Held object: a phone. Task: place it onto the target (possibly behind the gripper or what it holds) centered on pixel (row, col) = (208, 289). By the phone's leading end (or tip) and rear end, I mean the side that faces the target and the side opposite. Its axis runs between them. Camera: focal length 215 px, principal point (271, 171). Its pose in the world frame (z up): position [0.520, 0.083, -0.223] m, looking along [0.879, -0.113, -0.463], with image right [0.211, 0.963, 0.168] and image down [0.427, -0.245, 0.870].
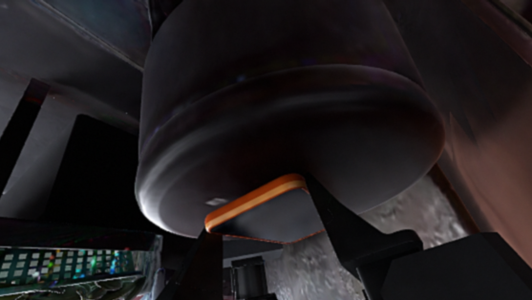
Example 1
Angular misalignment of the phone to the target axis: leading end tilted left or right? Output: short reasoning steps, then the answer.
Leading end at (288, 214)
10 mm back along its center line: (292, 223)
If it were straight, that would be at (291, 224)
The difference has a component of 1.3 px right
At about 1.04 px/mm, that's 1.3 / 1.04 = 1.2 mm
Its rear end leans asin(1.2 / 10) = 7° that way, so its leading end points left
Answer: Left

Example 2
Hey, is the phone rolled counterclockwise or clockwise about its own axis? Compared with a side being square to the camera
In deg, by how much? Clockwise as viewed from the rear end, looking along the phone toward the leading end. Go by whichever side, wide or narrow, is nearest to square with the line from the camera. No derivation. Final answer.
Counterclockwise, 17°

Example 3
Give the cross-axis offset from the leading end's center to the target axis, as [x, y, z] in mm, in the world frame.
[20.1, 0.5, 0.0]

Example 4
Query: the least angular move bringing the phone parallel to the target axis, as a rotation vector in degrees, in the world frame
[7, 1, 0]

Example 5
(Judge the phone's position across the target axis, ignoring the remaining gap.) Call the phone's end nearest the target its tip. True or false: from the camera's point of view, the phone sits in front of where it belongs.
True
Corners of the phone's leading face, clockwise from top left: (199, 216), (293, 167), (340, 213), (286, 235)
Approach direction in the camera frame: [-0.17, -0.87, 0.46]
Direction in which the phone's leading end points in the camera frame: [-0.28, -0.83, 0.48]
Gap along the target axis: 11.3 mm
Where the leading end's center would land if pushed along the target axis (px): (286, 203)
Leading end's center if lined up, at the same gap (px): (292, 219)
